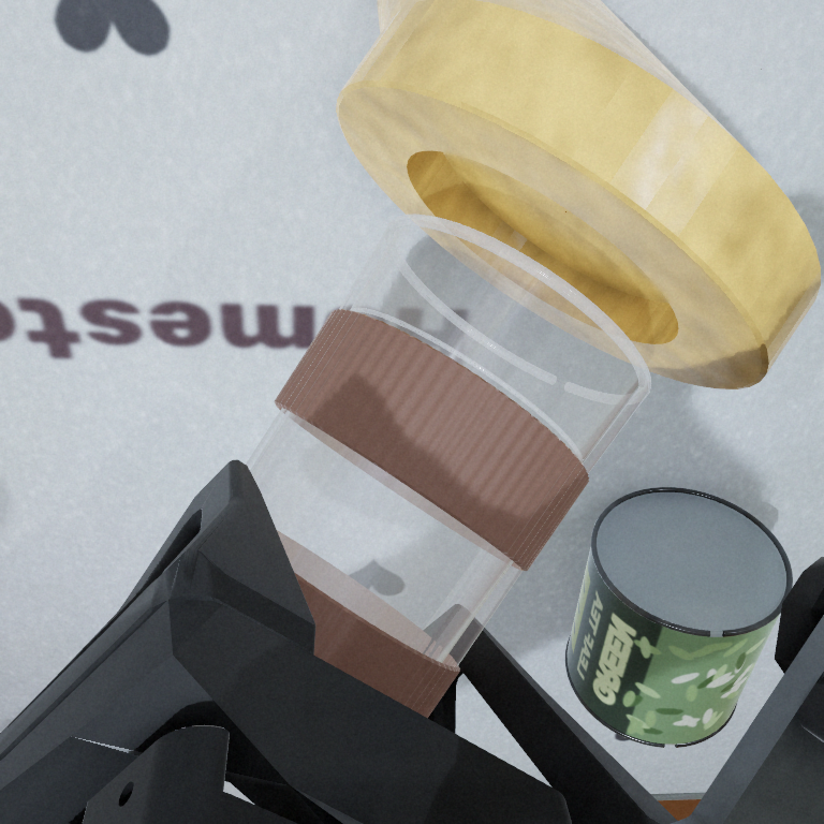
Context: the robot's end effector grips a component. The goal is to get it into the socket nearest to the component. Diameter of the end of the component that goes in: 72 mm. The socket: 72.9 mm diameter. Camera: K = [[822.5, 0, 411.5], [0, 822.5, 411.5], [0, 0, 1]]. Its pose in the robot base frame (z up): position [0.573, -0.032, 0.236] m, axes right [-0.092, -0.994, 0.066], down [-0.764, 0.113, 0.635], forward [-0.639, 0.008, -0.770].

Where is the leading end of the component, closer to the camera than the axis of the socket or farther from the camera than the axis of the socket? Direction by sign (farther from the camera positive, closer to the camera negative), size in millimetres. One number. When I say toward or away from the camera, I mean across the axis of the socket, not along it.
4.5
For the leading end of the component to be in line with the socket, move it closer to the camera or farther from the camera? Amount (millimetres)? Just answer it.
closer, 4.5 mm
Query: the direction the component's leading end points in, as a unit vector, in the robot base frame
[0.50, -0.64, -0.58]
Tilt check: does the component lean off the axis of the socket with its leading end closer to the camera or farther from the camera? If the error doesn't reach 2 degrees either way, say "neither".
farther
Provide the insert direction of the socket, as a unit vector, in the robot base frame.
[0.56, -0.65, -0.51]
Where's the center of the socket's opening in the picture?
(537, 254)
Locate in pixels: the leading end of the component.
(515, 311)
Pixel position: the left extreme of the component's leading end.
(388, 227)
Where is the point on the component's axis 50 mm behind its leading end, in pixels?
(397, 488)
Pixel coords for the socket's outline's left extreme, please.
(406, 167)
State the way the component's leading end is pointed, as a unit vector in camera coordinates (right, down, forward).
[0.55, -0.82, 0.13]
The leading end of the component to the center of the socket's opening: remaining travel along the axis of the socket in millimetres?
13.0 mm
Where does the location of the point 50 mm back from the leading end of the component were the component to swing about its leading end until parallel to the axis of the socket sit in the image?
(396, 487)
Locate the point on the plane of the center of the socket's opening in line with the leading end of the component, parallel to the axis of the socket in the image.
(546, 266)
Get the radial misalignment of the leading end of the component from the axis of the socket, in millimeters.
5.5 mm
